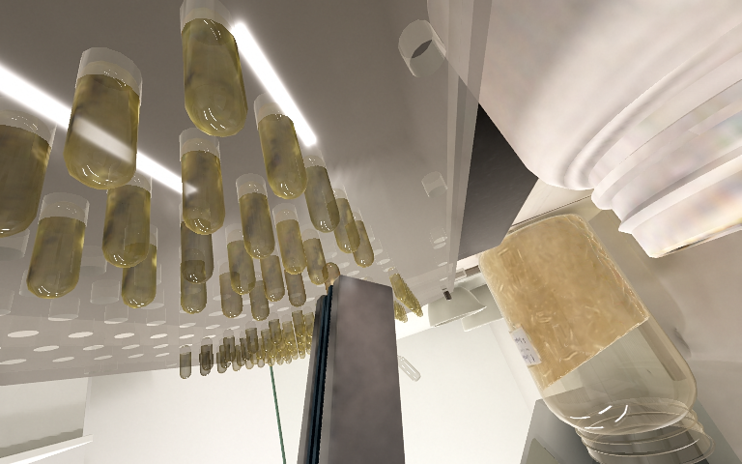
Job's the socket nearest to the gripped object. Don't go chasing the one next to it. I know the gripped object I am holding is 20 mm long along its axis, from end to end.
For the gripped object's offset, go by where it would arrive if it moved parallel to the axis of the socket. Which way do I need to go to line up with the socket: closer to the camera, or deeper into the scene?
Deeper into the scene.

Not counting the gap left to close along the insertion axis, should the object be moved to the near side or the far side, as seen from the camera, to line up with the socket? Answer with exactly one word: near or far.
far

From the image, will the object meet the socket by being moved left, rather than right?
No

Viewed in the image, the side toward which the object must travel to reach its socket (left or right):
Right

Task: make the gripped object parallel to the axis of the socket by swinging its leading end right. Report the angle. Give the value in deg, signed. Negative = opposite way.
-0.6
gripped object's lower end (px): (328, 263)
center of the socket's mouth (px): (328, 255)
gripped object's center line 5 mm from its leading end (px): (331, 275)
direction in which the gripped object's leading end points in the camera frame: [-0.29, -0.83, 0.48]
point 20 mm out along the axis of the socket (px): (342, 307)

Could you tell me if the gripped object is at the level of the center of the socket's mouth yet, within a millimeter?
no
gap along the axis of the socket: 4.4 mm
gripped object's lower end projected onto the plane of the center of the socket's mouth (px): (325, 252)
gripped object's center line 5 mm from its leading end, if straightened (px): (332, 276)
